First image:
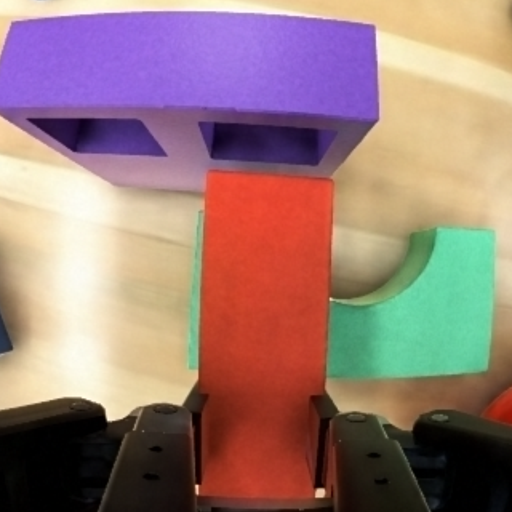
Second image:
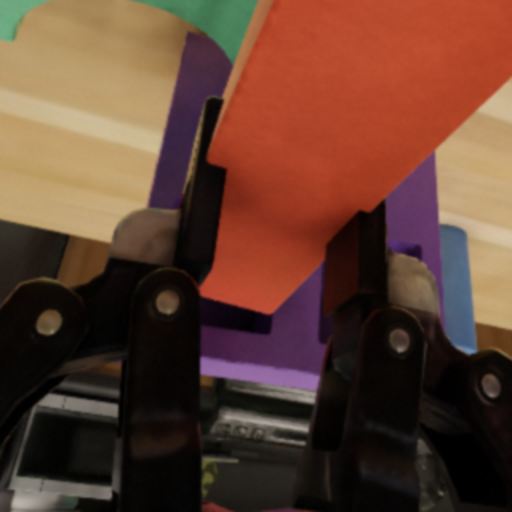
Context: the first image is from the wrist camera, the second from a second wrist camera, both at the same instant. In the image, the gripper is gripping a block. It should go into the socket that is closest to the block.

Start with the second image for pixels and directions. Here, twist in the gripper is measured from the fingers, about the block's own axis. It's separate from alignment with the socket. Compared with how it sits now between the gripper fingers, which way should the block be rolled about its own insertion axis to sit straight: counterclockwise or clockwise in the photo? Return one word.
counterclockwise
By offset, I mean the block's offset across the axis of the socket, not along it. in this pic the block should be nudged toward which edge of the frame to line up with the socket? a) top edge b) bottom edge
b
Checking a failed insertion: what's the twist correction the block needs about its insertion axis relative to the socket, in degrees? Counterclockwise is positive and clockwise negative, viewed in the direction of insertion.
6°
